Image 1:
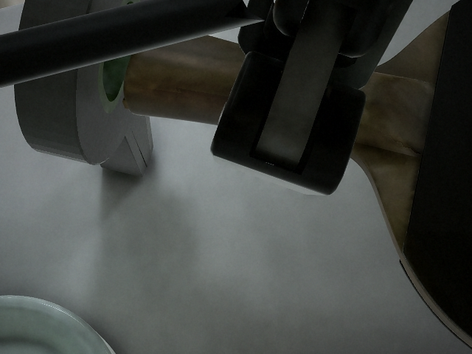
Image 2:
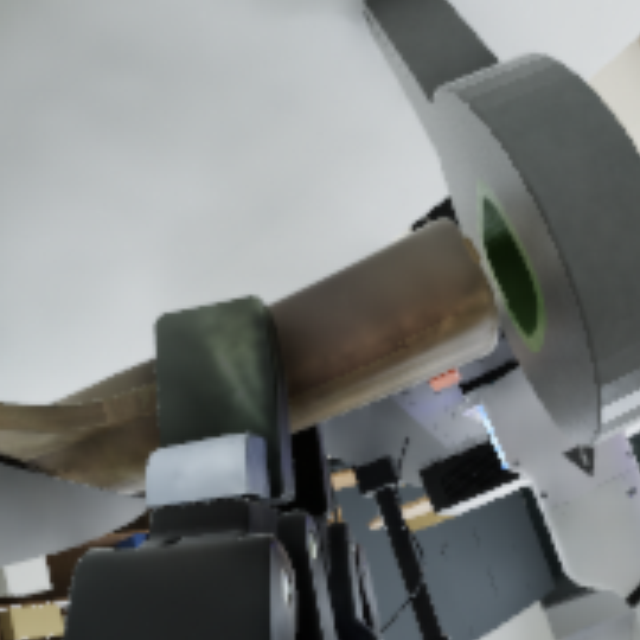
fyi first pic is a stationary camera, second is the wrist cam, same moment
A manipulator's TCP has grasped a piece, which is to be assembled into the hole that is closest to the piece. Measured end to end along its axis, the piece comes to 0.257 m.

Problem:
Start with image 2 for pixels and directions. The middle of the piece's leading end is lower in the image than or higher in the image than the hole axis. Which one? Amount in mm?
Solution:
higher, 0.1 mm
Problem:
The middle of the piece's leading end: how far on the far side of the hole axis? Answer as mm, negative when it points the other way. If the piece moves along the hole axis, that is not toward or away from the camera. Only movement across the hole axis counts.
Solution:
-5.3
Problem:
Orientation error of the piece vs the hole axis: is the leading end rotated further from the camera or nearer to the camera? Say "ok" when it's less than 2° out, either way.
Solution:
ok
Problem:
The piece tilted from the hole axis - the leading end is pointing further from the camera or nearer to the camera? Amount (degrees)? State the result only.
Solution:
further, 1°
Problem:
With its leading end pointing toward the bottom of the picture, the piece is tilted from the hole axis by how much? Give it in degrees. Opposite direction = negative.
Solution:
-2
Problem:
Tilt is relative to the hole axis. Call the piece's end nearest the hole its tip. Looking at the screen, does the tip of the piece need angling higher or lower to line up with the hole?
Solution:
Lower
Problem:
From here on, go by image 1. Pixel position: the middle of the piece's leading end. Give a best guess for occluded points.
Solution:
(139, 65)
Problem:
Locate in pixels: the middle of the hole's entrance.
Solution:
(121, 51)
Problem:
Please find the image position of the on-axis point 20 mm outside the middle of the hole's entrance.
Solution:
(174, 63)
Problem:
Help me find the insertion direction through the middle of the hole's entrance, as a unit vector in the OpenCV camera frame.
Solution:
[-0.97, -0.23, 0.12]
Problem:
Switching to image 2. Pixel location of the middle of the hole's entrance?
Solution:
(508, 270)
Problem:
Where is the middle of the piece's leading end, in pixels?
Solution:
(476, 283)
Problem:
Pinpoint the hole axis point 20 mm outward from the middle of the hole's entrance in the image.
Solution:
(424, 306)
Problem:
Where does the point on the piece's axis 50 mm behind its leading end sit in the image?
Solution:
(257, 380)
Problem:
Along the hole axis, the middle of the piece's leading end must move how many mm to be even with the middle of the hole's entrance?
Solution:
8.5 mm
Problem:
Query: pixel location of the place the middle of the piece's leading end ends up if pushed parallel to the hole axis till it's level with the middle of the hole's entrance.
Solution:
(512, 267)
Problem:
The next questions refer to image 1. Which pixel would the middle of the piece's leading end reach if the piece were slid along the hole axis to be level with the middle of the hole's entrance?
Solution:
(116, 60)
